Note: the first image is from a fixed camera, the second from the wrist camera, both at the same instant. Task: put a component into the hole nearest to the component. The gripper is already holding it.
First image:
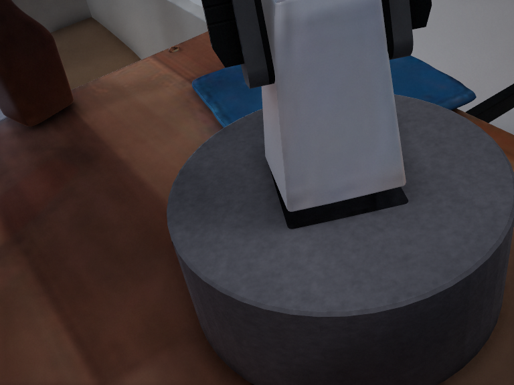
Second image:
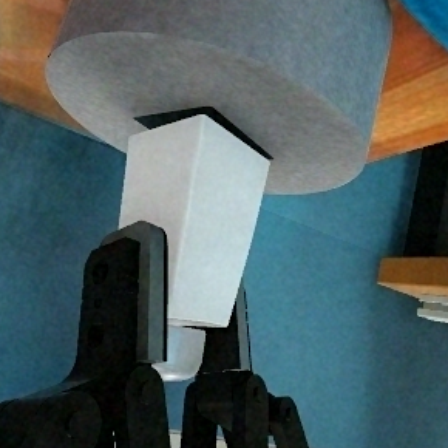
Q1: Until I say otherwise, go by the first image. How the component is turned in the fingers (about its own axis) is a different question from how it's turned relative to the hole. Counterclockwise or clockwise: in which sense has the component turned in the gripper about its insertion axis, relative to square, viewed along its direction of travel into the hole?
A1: Counterclockwise

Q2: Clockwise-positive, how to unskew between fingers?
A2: +2°

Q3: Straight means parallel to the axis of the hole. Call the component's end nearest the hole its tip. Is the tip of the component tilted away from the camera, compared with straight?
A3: No

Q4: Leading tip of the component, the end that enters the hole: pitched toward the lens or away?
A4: Toward the lens

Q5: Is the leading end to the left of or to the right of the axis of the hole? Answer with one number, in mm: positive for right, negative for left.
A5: -0.4
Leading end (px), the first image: (331, 170)
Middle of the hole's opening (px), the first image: (333, 179)
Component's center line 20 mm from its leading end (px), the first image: (324, 110)
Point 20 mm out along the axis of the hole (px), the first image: (328, 125)
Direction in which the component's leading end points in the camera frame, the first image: [0.15, 0.83, 0.53]
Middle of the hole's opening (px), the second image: (204, 138)
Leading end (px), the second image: (200, 148)
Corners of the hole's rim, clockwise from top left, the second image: (131, 117), (210, 105), (276, 159), (199, 162)
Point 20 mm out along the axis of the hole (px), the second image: (188, 194)
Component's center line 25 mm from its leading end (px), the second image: (187, 220)
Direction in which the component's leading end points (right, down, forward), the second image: [0.15, -0.96, 0.24]
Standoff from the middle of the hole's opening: 3.7 mm
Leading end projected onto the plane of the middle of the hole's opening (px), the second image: (202, 138)
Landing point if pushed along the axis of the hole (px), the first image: (332, 180)
